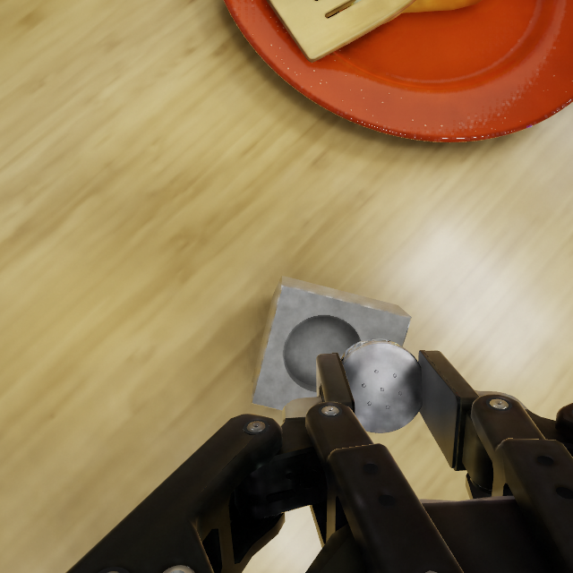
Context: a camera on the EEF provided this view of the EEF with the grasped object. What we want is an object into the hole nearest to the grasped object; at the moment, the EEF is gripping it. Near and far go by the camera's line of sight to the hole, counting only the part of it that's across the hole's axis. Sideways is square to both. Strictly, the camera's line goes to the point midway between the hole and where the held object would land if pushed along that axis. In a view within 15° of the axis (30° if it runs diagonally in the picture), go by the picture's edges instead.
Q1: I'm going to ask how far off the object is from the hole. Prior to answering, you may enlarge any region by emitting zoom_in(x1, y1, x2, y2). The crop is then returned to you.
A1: zoom_in(260, 280, 500, 520)
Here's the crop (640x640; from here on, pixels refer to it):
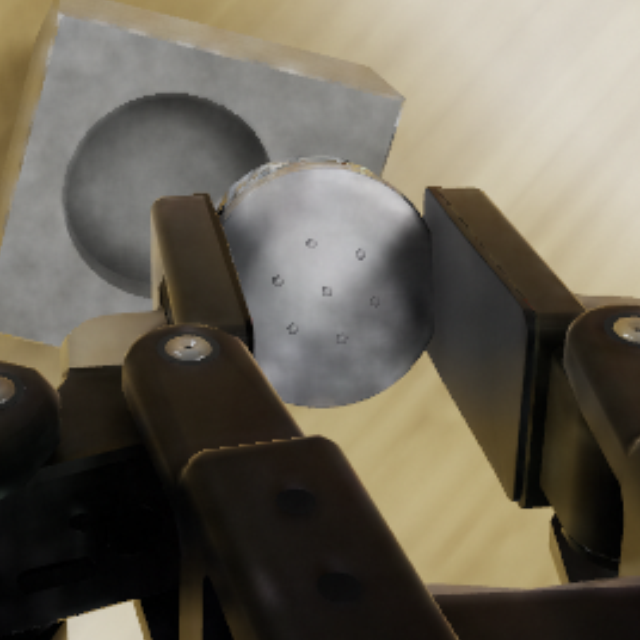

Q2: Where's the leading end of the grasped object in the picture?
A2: [309, 273]

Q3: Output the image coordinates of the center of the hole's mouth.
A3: [169, 197]

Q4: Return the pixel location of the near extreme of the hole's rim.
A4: [128, 100]

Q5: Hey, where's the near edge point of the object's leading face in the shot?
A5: [264, 164]

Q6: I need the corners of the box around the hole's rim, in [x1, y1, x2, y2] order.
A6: [62, 93, 275, 299]

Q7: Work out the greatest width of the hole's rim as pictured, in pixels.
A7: 215 px

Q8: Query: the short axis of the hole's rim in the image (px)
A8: 205 px

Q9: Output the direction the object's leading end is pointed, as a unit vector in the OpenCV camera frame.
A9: [-0.02, -0.02, 1.00]

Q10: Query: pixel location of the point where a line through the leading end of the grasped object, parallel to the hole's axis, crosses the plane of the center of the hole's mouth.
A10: [270, 199]

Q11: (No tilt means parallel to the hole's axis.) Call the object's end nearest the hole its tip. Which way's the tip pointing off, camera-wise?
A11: Away from the camera.

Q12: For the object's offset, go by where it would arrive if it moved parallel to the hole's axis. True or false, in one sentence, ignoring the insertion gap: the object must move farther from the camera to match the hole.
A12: False, it must not move farther from the camera.

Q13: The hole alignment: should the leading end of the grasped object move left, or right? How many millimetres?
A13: left, 14.2 mm

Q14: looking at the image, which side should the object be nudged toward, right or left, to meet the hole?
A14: left
